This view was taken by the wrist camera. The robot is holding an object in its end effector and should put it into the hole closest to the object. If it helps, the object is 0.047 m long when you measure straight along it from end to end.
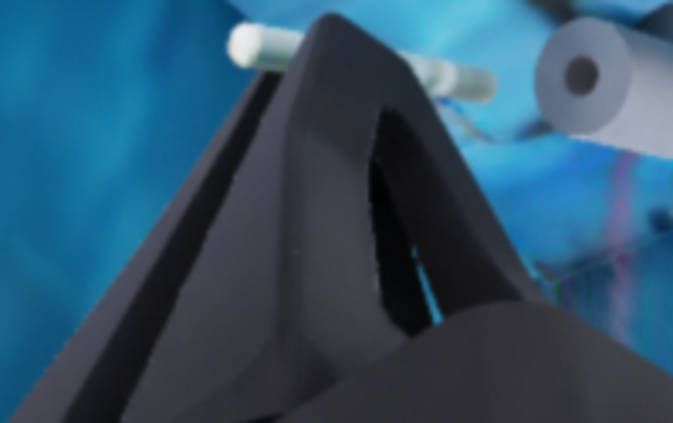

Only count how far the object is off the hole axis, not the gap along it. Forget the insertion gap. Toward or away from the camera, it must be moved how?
Away from the camera
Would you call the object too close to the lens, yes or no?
Yes
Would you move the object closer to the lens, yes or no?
No
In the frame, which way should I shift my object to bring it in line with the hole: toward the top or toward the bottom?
top
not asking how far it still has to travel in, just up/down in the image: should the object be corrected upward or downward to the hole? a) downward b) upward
b
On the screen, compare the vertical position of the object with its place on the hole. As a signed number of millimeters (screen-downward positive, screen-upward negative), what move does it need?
-5 mm
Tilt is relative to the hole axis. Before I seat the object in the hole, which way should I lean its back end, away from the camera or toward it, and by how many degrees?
Away from the camera, by 3 degrees.
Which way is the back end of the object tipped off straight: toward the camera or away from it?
The back end is tipped toward the camera.
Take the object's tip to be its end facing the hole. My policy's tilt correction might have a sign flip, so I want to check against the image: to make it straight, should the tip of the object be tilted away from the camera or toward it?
The tip should be tilted toward the camera.
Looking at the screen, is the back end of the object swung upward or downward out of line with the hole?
downward
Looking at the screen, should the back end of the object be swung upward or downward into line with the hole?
upward
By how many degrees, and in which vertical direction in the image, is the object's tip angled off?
3° up
